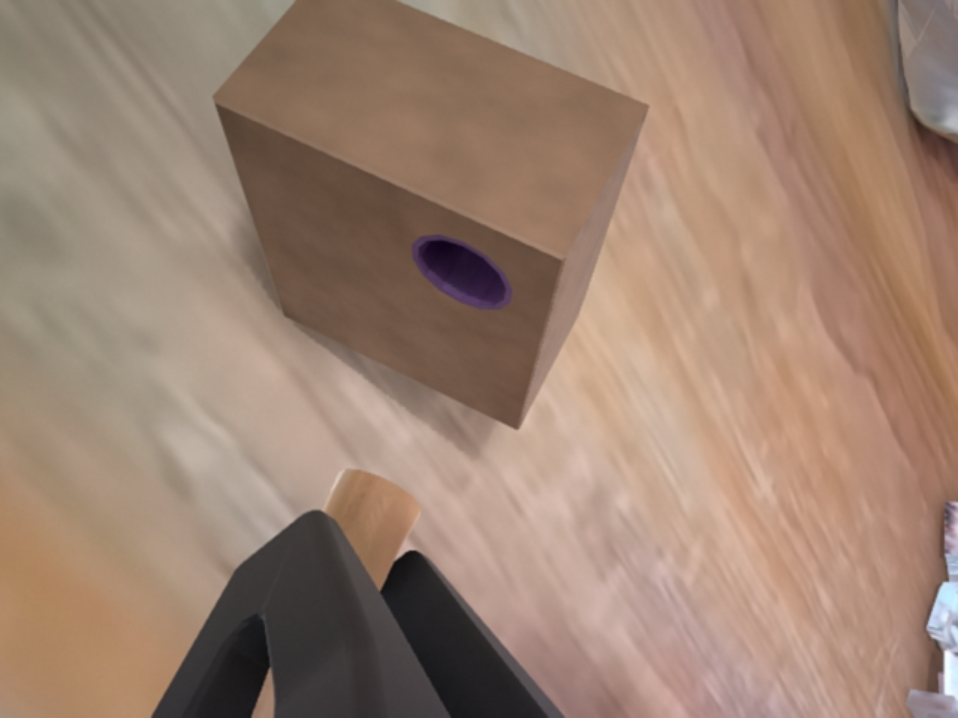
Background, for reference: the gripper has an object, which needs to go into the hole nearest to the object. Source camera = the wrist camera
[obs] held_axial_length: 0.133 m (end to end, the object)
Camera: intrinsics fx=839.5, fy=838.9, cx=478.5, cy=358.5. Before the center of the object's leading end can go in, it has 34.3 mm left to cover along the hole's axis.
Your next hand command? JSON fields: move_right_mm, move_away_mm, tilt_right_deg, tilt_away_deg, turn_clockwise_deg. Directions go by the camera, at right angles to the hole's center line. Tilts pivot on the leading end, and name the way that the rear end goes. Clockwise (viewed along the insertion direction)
{"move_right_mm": -5.9, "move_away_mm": 0.4, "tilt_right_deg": -3, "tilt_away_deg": 5, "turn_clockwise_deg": 0}

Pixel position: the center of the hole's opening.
(461, 273)

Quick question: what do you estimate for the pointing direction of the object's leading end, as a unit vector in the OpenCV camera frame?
[0.38, -0.79, 0.48]

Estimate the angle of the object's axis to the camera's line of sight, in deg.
72.4°

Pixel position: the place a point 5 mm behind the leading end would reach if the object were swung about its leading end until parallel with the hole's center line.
(360, 526)

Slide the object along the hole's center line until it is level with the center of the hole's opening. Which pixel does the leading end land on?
(496, 293)

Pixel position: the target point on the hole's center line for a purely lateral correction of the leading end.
(340, 470)
